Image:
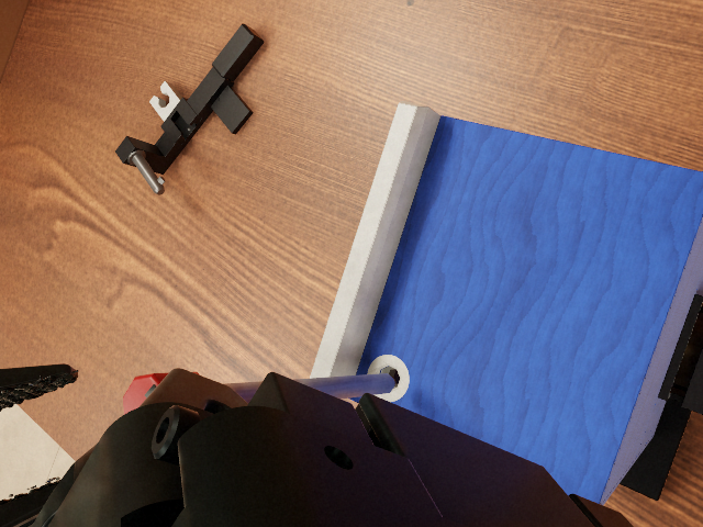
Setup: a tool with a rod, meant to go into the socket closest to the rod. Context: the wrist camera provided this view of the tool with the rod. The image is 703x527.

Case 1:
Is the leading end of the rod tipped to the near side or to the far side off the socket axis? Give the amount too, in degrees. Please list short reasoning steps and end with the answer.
Leading end at (391, 383)
50 mm back along its center line: (320, 389)
If it were straight, that would be at (318, 392)
The difference has a component of 2.5 px to the near side
At about 2.82 px/mm, that's 2.5 / 2.82 = 0.9 mm
Its rear end leans asin(0.9 / 50) = 1° that way, so its leading end points to the far side
So: 1 degree to the far side
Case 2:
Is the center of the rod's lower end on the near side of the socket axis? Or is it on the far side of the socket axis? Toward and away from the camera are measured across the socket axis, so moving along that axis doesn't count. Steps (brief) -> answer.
Leading end at (391, 383), socket at (387, 378)
Gap along the axis ≈ 9.7 mm
Pushed straight in, it lands at (402, 381)
Its miss has a component of 13.8 px to the near side
Scale that way ≈ 2.37 px/mm
Offset = 13.8 / 2.37 = 5.8 mm
So: Near side
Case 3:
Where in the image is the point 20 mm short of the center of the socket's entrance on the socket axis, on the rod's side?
(363, 381)
